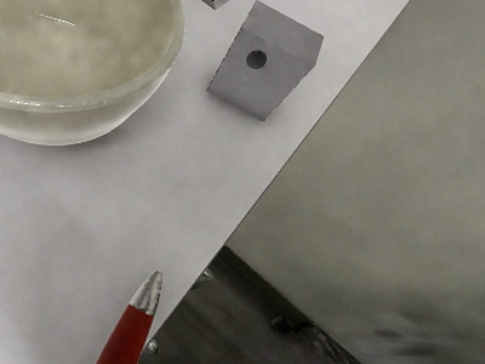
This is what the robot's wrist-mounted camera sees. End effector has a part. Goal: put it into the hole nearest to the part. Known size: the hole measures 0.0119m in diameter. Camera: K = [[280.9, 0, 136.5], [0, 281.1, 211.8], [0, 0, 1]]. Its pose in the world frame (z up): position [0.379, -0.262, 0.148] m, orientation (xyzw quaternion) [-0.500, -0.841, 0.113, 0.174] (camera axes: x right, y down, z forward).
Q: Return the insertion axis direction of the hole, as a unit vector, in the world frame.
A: [-1.00, 0.00, 0.00]
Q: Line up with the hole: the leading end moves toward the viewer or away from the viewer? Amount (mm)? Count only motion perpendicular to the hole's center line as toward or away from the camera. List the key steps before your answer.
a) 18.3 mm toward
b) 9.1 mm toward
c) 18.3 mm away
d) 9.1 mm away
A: Leading end at (159, 272), hole at (256, 59)
Gap along the axis ≈ 149.1 mm
Pushed straight in, it lands at (263, 45)
Its miss has a component of 15.8 px toward the viewer
Scale that way ≈ 1.73 px/mm
Offset = 15.8 / 1.73 = 9.1 mm
Answer: d
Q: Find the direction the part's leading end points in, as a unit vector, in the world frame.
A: [-0.98, -0.03, 0.21]
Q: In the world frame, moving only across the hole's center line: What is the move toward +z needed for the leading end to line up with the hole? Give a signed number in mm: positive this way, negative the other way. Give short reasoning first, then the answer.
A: Move to the right ≈ -0.1 mm, along [0.00, 0.99, 0.15]
Move away from the viewer ≈ 9.1 mm, along [0.00, 0.15, -0.99]
z: -0.1 × 0.15 + 9.1 × -0.99 = -9.0 mm
Answer: -9.0
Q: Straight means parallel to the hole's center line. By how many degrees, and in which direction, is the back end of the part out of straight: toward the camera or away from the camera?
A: 12°, away from the camera
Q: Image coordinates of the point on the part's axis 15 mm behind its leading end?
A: (141, 310)
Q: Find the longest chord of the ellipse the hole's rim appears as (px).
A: 21 px
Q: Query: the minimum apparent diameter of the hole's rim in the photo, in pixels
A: 19 px
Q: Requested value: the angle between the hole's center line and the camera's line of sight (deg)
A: 32 degrees
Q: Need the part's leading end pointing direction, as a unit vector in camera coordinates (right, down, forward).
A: [0.44, -0.87, 0.20]
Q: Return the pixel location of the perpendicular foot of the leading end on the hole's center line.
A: (156, 277)
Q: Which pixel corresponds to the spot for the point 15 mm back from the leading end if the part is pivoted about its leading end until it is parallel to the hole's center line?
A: (141, 310)
